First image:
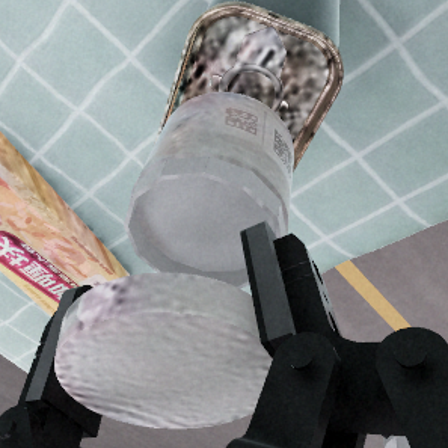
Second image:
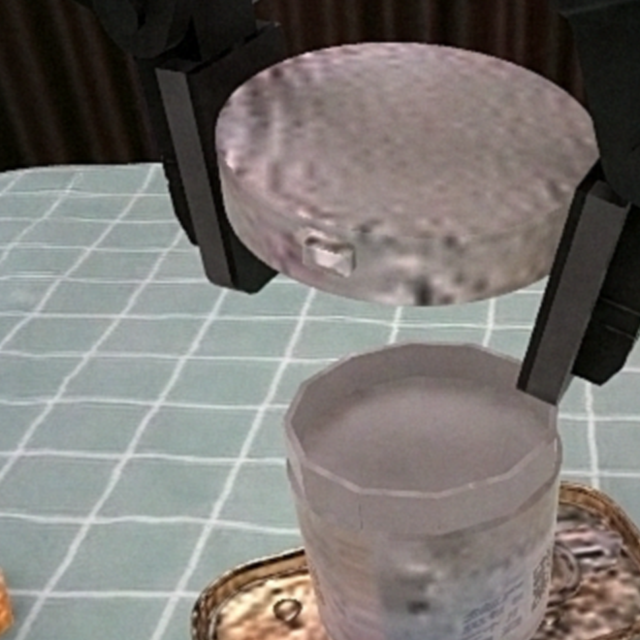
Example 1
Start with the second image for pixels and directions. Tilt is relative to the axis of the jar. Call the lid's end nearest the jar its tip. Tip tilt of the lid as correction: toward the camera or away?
As correction, the tip should be tilted 10° toward the camera.
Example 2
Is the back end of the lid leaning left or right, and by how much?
Right, 4°
